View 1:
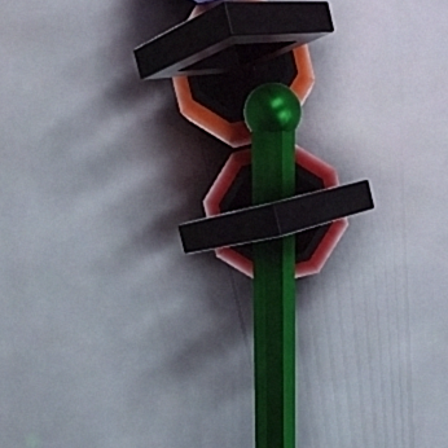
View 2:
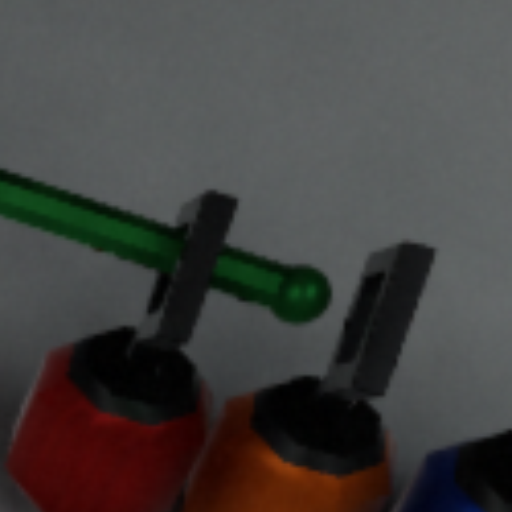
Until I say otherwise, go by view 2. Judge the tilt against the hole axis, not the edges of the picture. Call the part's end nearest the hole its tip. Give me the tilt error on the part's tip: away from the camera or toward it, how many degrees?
Toward the camera, 13°

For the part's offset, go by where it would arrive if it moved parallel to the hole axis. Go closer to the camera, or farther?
Farther.

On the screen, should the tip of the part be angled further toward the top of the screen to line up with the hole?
Yes
